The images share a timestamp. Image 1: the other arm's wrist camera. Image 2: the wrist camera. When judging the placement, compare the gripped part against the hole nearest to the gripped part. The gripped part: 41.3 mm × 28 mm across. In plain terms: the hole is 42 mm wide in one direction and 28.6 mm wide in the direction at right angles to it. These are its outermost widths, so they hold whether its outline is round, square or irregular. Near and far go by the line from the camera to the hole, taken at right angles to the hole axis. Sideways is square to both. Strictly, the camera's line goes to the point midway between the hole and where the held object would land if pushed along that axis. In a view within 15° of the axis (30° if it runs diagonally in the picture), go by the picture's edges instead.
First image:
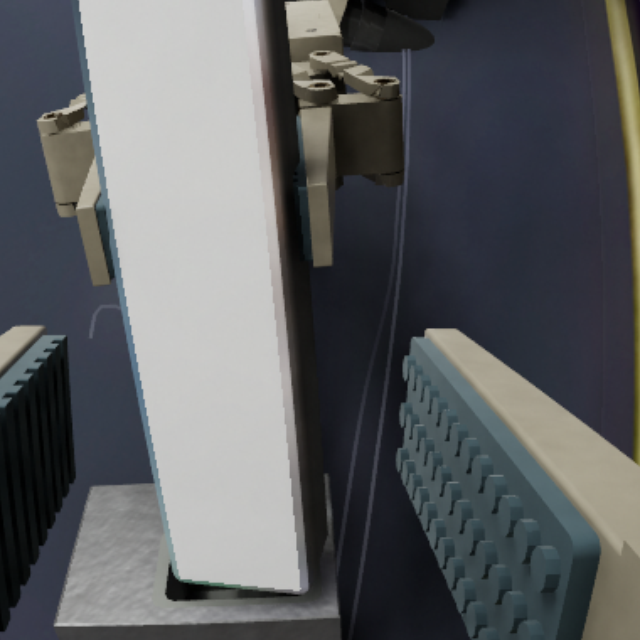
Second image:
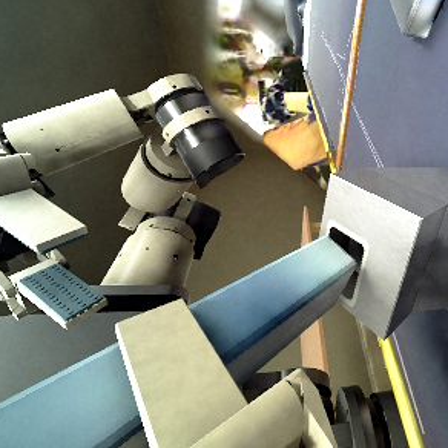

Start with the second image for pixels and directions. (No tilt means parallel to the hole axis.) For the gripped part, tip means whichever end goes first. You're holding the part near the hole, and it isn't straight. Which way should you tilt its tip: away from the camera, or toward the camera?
toward
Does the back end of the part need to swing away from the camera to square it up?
Yes
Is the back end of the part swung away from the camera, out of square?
No
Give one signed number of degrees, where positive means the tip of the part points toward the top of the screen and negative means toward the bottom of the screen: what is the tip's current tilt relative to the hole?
3
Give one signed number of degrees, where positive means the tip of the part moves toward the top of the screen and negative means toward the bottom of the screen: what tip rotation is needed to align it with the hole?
-3
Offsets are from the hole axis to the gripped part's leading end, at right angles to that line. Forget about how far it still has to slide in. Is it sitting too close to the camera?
No
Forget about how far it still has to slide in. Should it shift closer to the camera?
Yes
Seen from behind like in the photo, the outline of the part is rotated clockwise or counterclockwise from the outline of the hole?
clockwise
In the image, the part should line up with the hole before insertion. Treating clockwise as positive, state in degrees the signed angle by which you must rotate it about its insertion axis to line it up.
-13°
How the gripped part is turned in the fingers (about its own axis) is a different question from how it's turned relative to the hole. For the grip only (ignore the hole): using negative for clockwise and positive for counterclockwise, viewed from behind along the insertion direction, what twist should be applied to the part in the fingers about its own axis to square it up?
12°
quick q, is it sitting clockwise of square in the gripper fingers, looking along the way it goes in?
yes
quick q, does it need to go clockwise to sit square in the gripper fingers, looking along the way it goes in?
no
